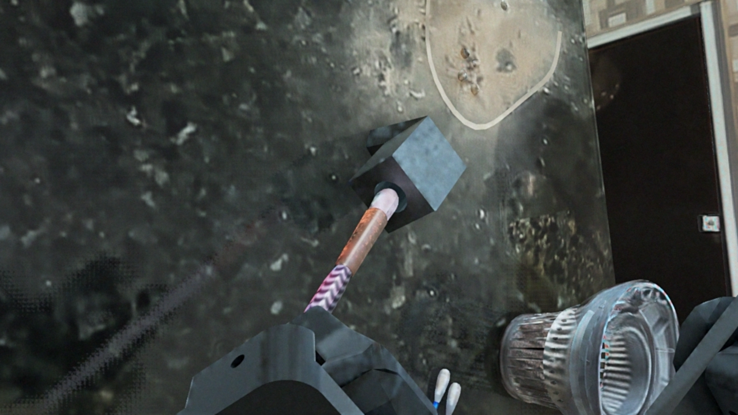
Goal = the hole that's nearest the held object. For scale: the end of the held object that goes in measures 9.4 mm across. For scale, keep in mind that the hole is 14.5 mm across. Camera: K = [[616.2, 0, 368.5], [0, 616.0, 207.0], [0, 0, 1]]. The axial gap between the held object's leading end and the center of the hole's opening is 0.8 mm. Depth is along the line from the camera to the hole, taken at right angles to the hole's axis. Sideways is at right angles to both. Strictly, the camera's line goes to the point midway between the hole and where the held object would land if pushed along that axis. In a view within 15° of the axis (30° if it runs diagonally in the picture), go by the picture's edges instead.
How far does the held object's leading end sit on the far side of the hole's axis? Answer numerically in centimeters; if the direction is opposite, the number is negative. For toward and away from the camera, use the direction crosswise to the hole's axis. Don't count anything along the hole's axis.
-0.31
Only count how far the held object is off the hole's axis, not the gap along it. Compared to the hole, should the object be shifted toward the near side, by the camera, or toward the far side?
Toward the far side, 3.1 mm.
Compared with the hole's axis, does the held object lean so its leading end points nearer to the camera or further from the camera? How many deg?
nearer, 1 deg
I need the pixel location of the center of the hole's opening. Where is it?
[390, 197]
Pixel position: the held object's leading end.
[391, 192]
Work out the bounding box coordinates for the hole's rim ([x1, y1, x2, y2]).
[374, 181, 407, 212]
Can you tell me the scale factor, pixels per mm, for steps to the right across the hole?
2.5
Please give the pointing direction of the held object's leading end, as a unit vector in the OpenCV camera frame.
[0.39, -0.60, 0.70]
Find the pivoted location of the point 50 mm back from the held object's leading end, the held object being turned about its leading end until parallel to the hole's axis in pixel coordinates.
[329, 267]
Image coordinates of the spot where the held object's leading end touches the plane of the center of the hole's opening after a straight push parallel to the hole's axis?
[392, 191]
